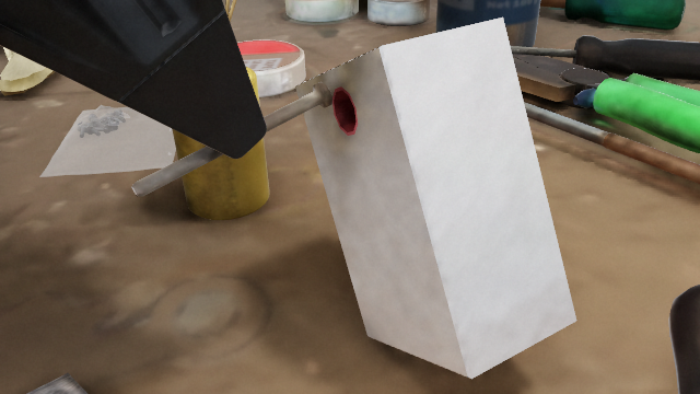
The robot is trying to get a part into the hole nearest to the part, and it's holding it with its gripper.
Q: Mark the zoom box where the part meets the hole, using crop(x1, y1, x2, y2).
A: crop(210, 10, 370, 170)
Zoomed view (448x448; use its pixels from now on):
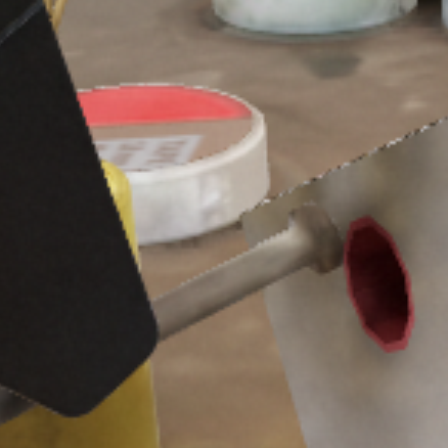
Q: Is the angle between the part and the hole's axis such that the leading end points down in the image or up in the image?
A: up
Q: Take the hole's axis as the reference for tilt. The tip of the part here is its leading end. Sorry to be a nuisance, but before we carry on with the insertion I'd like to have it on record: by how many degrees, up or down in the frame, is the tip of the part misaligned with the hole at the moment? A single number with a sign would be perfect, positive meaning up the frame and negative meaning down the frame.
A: +11°
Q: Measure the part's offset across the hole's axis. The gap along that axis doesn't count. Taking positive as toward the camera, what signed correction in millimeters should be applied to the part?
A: +1.0 mm
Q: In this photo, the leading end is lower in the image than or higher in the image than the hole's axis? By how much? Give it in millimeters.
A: 6.0 mm higher
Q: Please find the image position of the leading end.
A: (329, 231)
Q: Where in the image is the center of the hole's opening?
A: (377, 285)
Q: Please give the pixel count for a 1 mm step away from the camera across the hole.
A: 4.8
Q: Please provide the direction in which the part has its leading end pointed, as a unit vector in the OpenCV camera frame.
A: [0.79, -0.48, 0.39]
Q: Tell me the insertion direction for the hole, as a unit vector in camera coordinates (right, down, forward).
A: [0.85, -0.30, 0.43]
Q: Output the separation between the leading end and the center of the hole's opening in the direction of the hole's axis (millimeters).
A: 3.0
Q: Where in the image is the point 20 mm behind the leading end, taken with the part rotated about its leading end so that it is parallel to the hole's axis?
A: (134, 282)
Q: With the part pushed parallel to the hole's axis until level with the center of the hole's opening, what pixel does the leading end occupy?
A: (356, 224)
